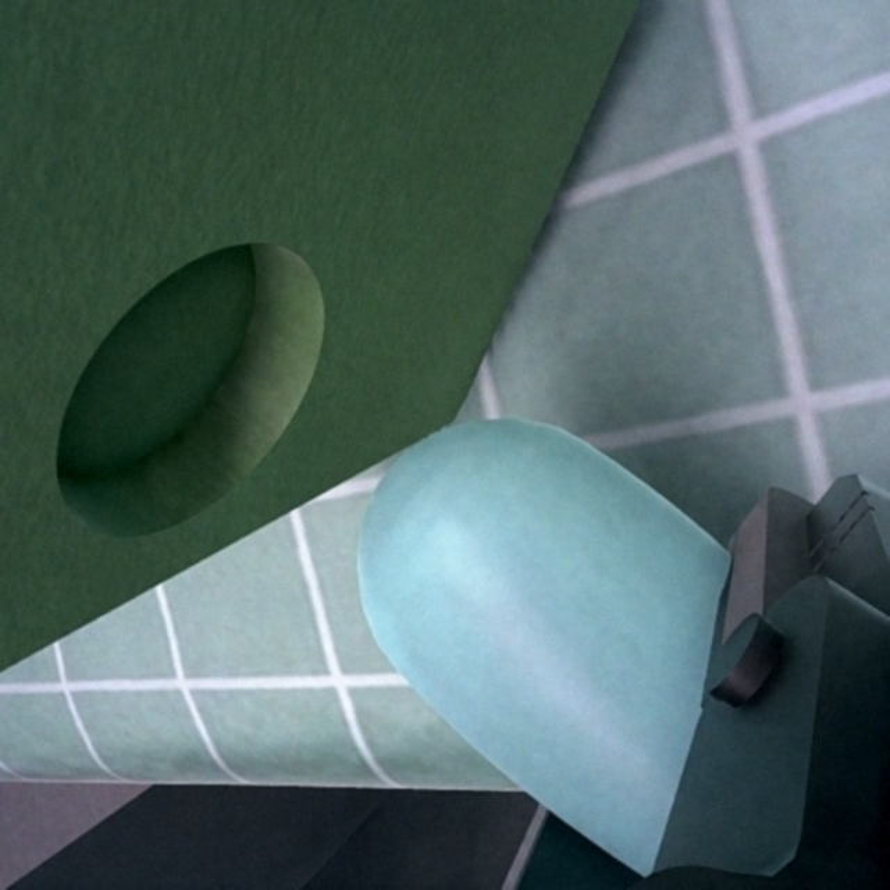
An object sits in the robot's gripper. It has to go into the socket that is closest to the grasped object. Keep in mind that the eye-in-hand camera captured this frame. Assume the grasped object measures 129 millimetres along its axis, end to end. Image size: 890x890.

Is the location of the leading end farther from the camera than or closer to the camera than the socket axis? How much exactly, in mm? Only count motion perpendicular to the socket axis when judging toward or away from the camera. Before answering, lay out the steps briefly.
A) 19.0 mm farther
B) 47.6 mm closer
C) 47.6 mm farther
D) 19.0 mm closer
Leading end at (395, 473), socket at (209, 399)
Gap along the axis ≈ 13.0 mm
Pushed straight in, it lands at (314, 413)
Its miss has a component of 89.8 px farther from the camera
Scale that way ≈ 4.72 px/mm
Offset = 89.8 / 4.72 = 19.0 mm
Answer: A

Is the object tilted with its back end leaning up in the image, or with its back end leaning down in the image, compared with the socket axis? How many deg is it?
down, 4 degrees

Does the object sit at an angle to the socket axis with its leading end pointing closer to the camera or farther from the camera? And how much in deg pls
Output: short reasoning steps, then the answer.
If it were straight, the object would be seen about 71° from end-on
It's seen about 69° from end-on
Its back end leans 71 - 69 = 2° closer to the camera, so its leading end points farther from the camera
Answer: farther, 2 degrees
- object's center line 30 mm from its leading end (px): (604, 652)
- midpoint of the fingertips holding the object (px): (741, 710)
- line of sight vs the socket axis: 56 degrees
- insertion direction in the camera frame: [-0.78, -0.55, 0.31]
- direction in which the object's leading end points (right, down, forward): [-0.73, -0.59, 0.33]
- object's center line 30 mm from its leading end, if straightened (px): (615, 637)
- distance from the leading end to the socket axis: 19.8 mm
